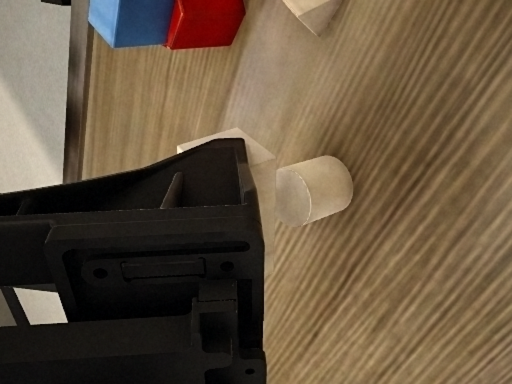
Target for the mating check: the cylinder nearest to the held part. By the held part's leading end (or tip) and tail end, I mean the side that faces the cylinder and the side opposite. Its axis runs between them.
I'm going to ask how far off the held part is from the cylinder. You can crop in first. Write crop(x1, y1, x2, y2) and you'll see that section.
crop(160, 40, 400, 280)
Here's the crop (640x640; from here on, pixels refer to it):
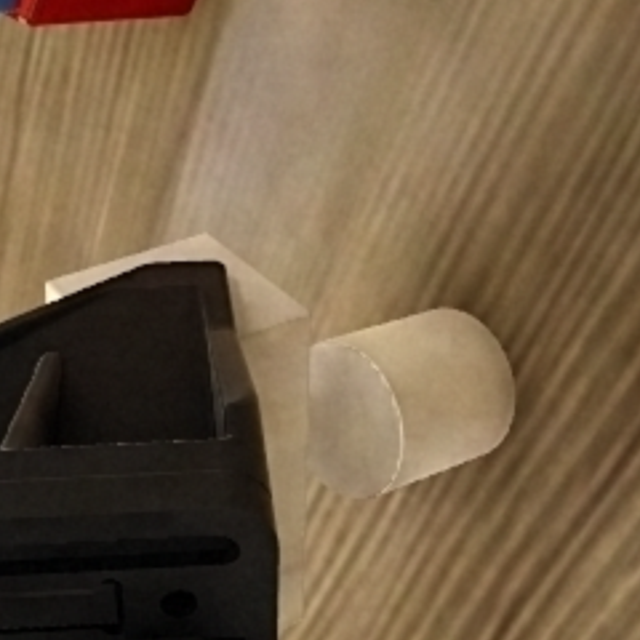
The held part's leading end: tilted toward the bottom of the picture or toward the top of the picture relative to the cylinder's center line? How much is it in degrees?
up, 2.6°
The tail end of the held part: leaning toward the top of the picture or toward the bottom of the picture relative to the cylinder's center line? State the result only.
down
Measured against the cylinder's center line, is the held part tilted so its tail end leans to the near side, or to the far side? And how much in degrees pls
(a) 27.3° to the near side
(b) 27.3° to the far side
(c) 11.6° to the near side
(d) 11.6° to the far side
d
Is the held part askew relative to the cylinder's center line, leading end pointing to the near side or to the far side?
near side
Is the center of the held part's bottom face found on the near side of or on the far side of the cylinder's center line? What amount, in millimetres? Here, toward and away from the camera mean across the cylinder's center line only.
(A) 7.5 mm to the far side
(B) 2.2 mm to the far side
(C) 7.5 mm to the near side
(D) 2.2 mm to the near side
D
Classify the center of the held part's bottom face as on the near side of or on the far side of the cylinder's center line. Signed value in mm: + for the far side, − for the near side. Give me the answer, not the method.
-2.2
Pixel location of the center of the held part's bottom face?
[256, 433]
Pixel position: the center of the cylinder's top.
[340, 421]
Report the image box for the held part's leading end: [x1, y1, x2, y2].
[206, 230, 312, 621]
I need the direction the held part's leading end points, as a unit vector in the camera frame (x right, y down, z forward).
[0.84, -0.32, 0.44]
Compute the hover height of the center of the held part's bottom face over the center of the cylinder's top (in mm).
20.1 mm
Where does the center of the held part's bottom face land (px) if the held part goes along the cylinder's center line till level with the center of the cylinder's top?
[344, 404]
